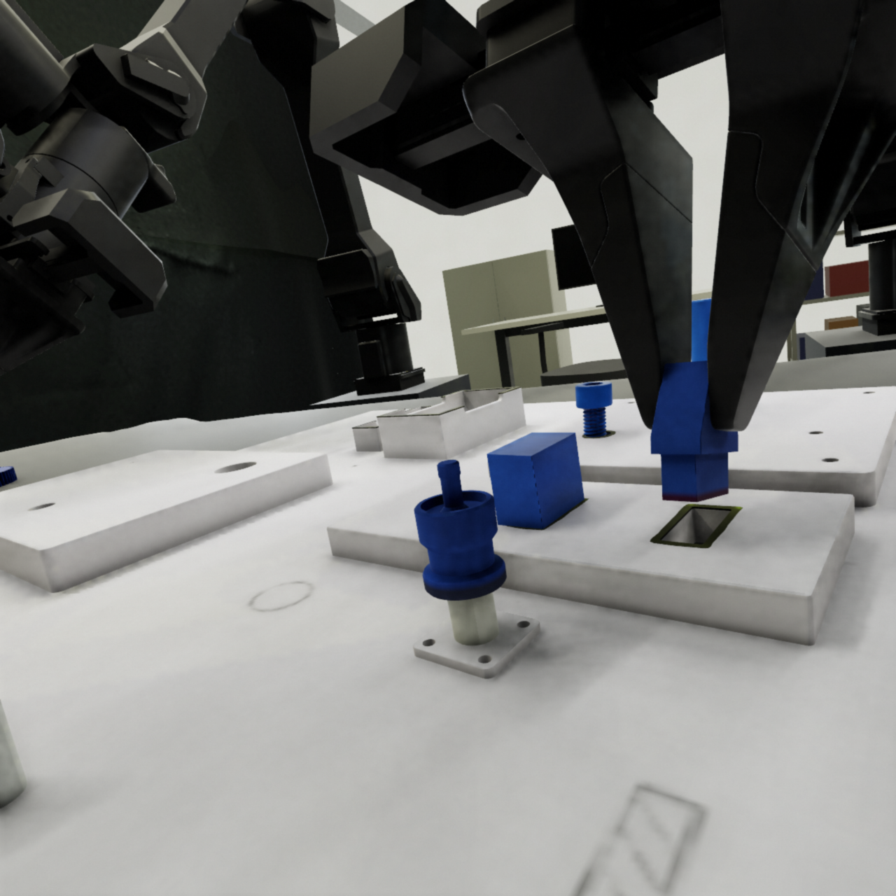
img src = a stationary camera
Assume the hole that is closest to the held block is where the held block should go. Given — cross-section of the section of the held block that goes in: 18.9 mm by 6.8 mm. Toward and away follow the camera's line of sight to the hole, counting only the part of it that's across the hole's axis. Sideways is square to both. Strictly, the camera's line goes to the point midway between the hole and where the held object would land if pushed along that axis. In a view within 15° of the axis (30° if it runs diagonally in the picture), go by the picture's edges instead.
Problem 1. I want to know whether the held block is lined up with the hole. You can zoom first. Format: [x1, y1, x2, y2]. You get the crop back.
[556, 300, 896, 640]
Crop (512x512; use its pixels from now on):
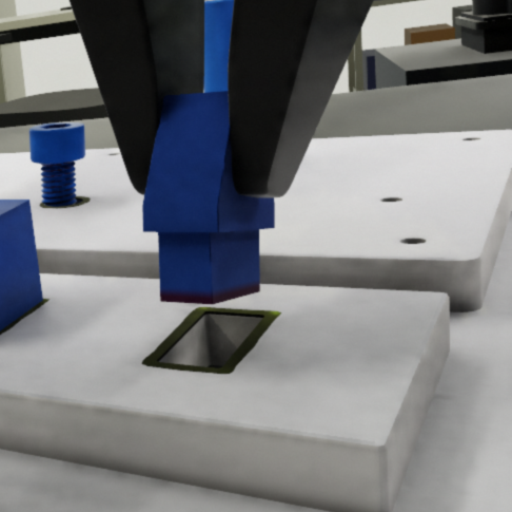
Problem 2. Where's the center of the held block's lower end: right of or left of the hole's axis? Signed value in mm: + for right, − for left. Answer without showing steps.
0.3
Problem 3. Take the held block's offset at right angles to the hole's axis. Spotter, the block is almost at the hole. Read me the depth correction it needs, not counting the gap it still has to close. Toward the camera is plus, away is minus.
-4.5 mm
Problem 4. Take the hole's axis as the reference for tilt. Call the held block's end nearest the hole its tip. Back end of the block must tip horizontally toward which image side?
Left
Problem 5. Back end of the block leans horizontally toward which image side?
Right
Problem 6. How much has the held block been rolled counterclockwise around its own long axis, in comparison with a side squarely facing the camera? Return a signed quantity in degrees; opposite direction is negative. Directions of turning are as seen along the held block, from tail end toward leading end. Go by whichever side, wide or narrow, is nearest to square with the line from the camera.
-19.0
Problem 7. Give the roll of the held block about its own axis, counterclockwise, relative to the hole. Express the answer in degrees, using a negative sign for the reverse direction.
-1.1
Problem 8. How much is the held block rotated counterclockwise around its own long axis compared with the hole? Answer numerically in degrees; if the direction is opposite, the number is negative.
-1.1
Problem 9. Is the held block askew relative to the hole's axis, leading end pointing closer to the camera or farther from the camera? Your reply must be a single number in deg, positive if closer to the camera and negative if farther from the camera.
12.2
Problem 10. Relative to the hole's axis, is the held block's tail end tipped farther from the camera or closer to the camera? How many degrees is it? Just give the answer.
12.2° farther
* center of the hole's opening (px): [212, 337]
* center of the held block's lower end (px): [211, 296]
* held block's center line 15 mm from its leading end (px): [210, 182]
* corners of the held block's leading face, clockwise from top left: [158, 302], [210, 289], [260, 291], [212, 305]
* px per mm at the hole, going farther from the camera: 2.6
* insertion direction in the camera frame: [0.16, 0.97, 0.20]
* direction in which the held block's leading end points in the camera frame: [0.02, 1.00, 0.03]
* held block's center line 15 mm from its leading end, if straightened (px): [202, 185]
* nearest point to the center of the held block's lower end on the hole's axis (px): [208, 286]
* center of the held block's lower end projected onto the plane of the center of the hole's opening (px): [215, 349]
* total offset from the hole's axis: 4.5 mm
